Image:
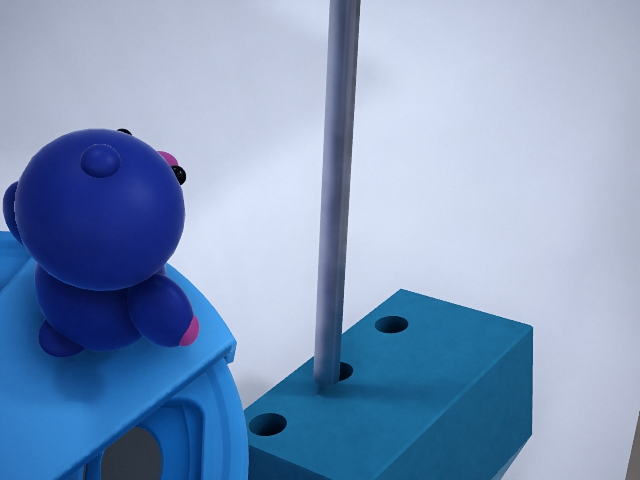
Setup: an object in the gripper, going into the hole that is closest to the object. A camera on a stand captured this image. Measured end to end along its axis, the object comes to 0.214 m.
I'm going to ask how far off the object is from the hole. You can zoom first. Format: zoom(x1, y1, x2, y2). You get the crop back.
zoom(230, 320, 380, 470)
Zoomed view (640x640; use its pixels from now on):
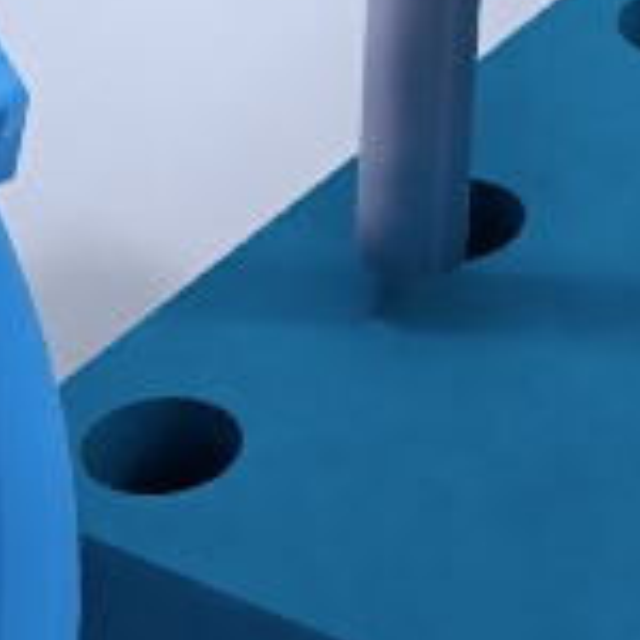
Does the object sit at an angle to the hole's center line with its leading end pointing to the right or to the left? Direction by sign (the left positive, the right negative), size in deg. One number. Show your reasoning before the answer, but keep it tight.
Leading end at (409, 250)
10 mm back along its center line: (424, 94)
If it were straight, that would be at (395, 90)
The difference has a component of 28.4 px to the right
At about 19.07 px/mm, that's 28.4 / 19.07 = 1.5 mm
Its rear end leans asin(1.5 / 10) = 9° that way, so its leading end points to the left
Final answer: 9
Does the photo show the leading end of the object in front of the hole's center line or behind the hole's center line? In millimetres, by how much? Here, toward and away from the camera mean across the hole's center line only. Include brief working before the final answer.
Leading end at (409, 250), hole at (442, 218)
Gap along the axis ≈ 3.1 mm
Pushed straight in, it lands at (414, 298)
Its miss has a component of 77.0 px toward the viewer
Scale that way ≈ 10.22 px/mm
Offset = 77.0 / 10.22 = 7.5 mm
Final answer: In front, 7.5 mm
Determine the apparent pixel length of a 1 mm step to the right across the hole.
18.1
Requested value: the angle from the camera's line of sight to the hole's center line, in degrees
57°
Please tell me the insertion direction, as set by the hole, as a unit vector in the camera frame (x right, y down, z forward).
[0.08, 0.89, 0.44]
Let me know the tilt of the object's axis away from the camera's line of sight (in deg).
54°
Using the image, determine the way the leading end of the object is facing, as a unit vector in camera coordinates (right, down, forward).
[-0.07, 0.87, 0.48]
